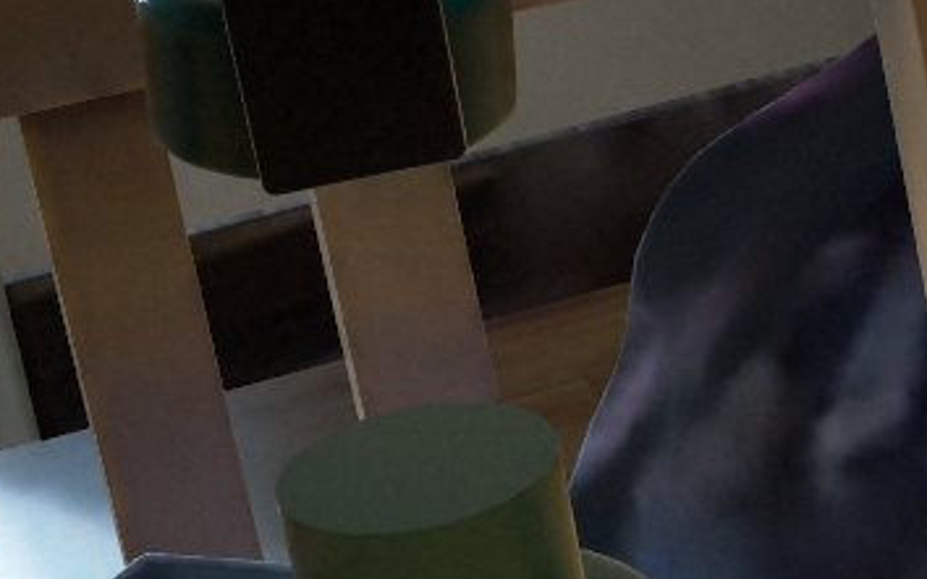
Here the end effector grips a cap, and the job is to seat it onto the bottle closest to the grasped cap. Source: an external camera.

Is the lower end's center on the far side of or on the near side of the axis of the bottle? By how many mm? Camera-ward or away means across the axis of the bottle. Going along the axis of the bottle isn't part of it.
far side, 17 mm
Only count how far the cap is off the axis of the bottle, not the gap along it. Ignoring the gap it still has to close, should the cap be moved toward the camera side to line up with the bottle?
Yes
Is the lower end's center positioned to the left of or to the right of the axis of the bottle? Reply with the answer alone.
left
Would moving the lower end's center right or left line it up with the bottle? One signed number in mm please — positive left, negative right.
-1
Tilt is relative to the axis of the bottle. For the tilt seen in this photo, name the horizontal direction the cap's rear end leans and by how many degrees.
Right, 6°
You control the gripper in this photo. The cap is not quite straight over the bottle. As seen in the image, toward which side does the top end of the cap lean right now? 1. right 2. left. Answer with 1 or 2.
1
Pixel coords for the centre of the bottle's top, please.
(417, 465)
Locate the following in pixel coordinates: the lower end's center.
(334, 115)
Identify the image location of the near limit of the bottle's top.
(429, 527)
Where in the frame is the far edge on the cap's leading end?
(322, 54)
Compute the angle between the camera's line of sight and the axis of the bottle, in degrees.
65°
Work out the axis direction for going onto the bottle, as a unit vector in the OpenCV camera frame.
[0.15, 0.89, 0.43]
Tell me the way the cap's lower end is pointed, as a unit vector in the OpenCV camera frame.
[0.05, 0.91, 0.42]
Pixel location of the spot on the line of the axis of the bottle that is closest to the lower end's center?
(356, 171)
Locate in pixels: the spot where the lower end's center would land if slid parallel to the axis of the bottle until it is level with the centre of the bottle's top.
(394, 403)
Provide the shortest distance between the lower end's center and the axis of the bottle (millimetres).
17 mm
